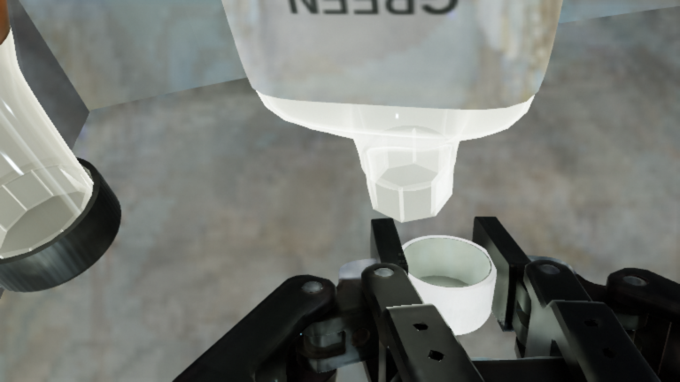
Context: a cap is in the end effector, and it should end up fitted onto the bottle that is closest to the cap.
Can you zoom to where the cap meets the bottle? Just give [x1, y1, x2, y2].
[260, 42, 600, 382]
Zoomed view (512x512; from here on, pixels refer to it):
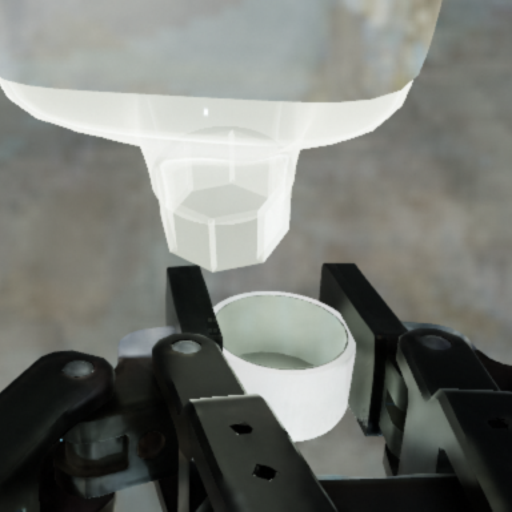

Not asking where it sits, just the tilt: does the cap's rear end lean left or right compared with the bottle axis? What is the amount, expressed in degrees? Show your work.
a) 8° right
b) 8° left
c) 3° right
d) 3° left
Leading end at (279, 329)
10 mm back along its center line: (275, 369)
If it were straight, that would be at (277, 355)
The difference has a component of 2.6 px left
At about 4.86 px/mm, that's 2.6 / 4.86 = 0.5 mm
Its rear end leans asin(0.5 / 10) = 3° that way, so its leading end points right
So: d

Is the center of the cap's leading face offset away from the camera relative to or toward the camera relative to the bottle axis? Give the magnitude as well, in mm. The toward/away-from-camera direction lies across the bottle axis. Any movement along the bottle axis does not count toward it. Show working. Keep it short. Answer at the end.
Leading end at (279, 329), bottle at (223, 222)
Gap along the axis ≈ 19.1 mm
Pushed straight on, it lands at (282, 270)
Its miss has a component of 46.7 px toward the camera
Scale that way ≈ 3.98 px/mm
Offset = 46.7 / 3.98 = 11.7 mm
So: Toward, 11.7 mm

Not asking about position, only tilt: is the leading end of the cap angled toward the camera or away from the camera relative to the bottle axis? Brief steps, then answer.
Leading end at (279, 329)
10 mm back along its center line: (275, 369)
If it were straight, that would be at (277, 355)
The difference has a component of 15.6 px toward the camera
At about 4.09 px/mm, that's 15.6 / 4.09 = 3.8 mm
Its rear end leans asin(3.8 / 10) = 22° that way, so its leading end points away from the camera
So: Away

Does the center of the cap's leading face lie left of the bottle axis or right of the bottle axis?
Right

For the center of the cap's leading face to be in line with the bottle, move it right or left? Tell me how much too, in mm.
Left, 11.1 mm

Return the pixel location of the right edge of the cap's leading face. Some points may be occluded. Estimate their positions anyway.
(356, 335)

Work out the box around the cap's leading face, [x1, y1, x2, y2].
[203, 290, 356, 375]

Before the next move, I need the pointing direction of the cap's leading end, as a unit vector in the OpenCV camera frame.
[-0.01, -0.90, -0.43]
